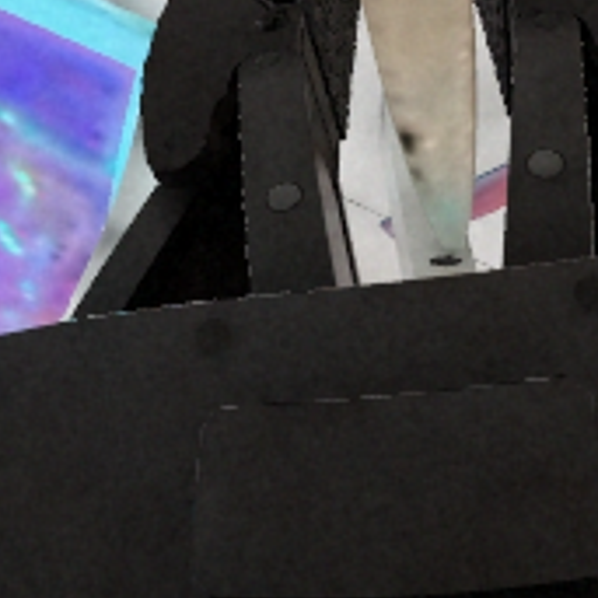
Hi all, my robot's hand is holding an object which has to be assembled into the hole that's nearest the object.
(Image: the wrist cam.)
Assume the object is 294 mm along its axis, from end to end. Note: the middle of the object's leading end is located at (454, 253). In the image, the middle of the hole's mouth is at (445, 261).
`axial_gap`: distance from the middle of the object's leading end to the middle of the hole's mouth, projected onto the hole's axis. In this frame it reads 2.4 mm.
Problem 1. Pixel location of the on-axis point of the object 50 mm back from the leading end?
(441, 158)
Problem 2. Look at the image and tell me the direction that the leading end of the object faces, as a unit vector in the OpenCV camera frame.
[0.11, 0.64, 0.76]
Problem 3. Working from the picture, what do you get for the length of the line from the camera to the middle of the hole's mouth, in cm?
24.5 cm
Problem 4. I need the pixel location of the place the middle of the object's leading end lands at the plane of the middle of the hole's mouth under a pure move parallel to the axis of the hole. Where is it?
(454, 257)
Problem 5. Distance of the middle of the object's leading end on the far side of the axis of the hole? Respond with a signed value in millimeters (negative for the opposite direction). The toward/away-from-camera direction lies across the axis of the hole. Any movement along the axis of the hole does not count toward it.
2.4
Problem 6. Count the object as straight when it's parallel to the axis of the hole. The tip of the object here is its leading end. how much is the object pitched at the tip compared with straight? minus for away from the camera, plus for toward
-2°
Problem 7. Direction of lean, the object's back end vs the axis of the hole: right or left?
Left
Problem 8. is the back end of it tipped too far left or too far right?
left
